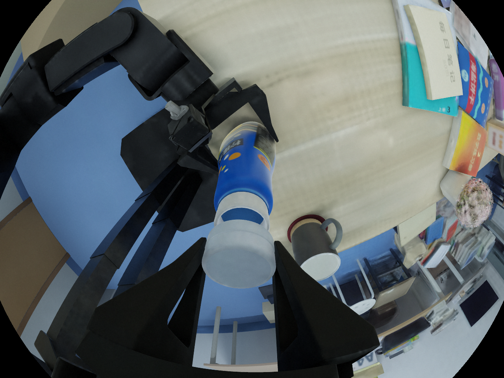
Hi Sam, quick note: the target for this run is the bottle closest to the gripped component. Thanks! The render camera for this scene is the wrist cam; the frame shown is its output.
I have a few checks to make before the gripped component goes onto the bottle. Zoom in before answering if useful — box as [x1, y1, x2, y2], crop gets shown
[190, 180, 290, 280]
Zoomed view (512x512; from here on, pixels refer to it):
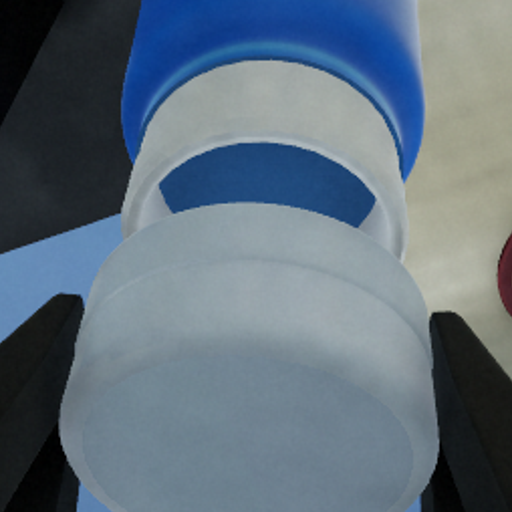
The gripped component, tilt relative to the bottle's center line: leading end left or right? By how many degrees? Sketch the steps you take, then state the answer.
Leading end at (257, 332)
20 mm back along its center line: (246, 465)
If it were straight, that would be at (248, 463)
The difference has a component of 2.1 px left
At about 9.54 px/mm, that's 2.1 / 9.54 = 0.2 mm
Its rear end leans asin(0.2 / 20) = 1° that way, so its leading end points right
Final answer: 1° right
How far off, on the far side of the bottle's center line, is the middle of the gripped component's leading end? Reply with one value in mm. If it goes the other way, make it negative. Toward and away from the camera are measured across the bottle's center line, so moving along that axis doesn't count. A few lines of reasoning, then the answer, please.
Leading end at (257, 332), bottle at (263, 246)
Gap along the axis ≈ 7.1 mm
Pushed straight on, it lands at (259, 293)
Its miss has a component of 47.3 px away from the camera
Scale that way ≈ 6.06 px/mm
Offset = 47.3 / 6.06 = 7.8 mm
Final answer: 7.8
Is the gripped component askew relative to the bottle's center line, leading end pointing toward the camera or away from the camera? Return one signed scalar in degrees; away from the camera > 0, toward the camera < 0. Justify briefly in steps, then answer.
Leading end at (257, 332)
20 mm back along its center line: (246, 465)
If it were straight, that would be at (248, 463)
The difference has a component of 2.0 px away from the camera
At about 5.61 px/mm, that's 2.0 / 5.61 = 0.4 mm
Its rear end leans asin(0.4 / 20) = 1° that way, so its leading end points toward the camera
Final answer: -1
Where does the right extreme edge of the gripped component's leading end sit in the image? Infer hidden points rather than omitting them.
(426, 342)
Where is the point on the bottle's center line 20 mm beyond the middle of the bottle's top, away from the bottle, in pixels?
(255, 366)
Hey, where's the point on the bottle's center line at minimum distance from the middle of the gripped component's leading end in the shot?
(261, 285)
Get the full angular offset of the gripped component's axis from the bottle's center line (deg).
1
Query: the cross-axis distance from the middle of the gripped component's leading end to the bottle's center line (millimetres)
7.8
